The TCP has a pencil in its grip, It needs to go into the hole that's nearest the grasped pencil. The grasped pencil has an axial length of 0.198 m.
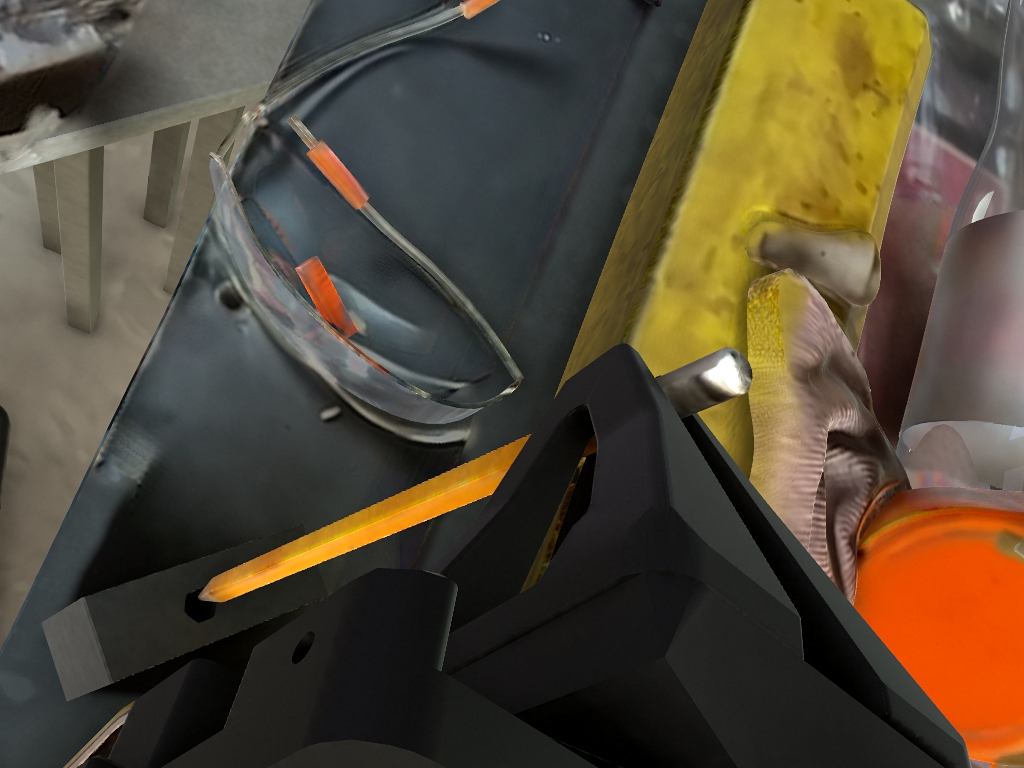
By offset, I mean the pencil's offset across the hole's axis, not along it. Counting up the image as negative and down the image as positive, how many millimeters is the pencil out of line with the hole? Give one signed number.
-2.0 mm
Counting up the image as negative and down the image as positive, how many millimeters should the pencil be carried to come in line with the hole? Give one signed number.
+2.0 mm
